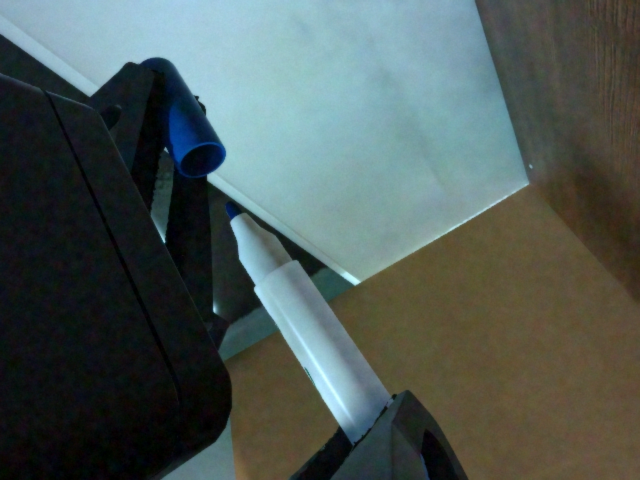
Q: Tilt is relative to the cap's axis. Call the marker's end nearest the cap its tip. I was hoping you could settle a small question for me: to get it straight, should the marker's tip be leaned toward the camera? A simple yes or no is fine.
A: No

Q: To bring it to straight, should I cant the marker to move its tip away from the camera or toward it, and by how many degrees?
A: Tip away from the camera, 8°

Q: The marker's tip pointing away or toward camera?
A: toward

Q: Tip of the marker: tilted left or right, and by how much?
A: Left by 4°

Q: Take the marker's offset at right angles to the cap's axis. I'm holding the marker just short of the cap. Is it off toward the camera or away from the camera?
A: It's off away from the camera.
